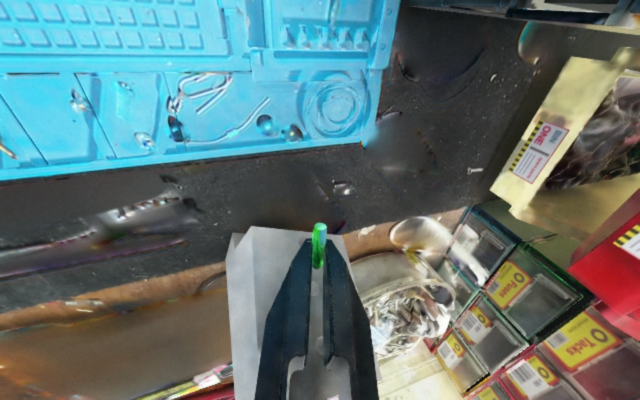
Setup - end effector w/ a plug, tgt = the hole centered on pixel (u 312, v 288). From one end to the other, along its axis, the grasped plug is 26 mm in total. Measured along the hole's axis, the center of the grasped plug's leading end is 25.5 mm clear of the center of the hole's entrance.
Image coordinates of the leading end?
[316, 266]
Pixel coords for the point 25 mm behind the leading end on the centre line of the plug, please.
[321, 228]
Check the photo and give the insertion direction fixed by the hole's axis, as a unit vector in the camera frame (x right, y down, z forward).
[-0.52, 0.56, 0.64]
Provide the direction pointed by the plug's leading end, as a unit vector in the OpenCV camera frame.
[-0.10, 0.85, 0.52]
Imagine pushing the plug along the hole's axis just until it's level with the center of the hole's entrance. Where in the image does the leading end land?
[294, 282]
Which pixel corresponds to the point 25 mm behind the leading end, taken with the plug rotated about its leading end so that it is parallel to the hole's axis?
[344, 245]
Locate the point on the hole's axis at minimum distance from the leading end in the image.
[336, 272]
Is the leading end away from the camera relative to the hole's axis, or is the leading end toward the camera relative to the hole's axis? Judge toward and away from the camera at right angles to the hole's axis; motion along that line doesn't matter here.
Toward
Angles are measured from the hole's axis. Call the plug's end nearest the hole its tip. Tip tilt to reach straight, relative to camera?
8° toward the camera.
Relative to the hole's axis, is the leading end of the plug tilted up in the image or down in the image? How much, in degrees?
Down, 30 deg
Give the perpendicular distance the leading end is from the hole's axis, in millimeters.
12.5 mm
